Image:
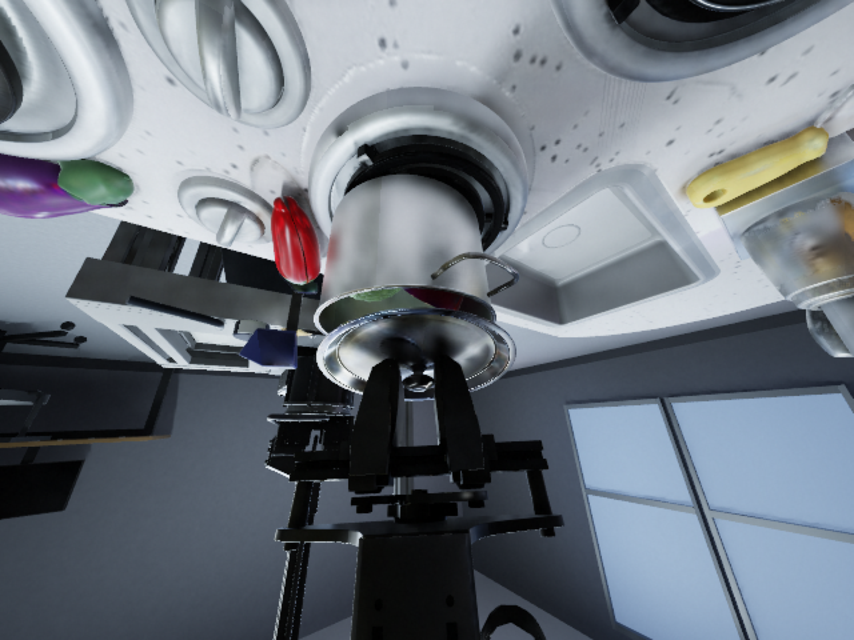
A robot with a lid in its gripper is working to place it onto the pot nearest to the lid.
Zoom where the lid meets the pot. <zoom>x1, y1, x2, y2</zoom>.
<zoom>230, 150, 550, 470</zoom>
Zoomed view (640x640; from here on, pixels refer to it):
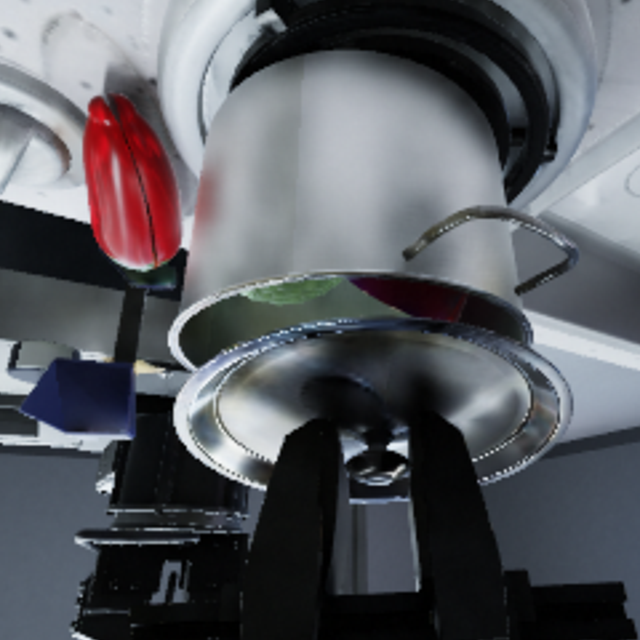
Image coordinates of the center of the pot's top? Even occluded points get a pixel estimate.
(355, 359)
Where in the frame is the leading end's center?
(376, 418)
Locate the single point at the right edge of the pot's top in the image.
(527, 356)
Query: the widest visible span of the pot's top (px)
365
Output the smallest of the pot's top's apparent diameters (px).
130
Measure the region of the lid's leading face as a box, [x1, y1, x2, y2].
[207, 317, 540, 478]
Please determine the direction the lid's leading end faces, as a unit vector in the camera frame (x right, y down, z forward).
[-0.04, -0.81, 0.59]
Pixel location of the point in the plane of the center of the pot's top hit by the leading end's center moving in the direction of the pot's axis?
(375, 361)
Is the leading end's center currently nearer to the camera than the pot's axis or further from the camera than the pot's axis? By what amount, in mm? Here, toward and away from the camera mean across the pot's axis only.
2 mm further
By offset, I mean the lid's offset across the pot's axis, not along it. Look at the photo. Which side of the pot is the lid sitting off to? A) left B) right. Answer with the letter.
B
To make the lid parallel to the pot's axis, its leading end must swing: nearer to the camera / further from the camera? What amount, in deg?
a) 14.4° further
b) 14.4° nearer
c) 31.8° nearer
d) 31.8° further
b
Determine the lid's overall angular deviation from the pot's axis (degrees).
14.4
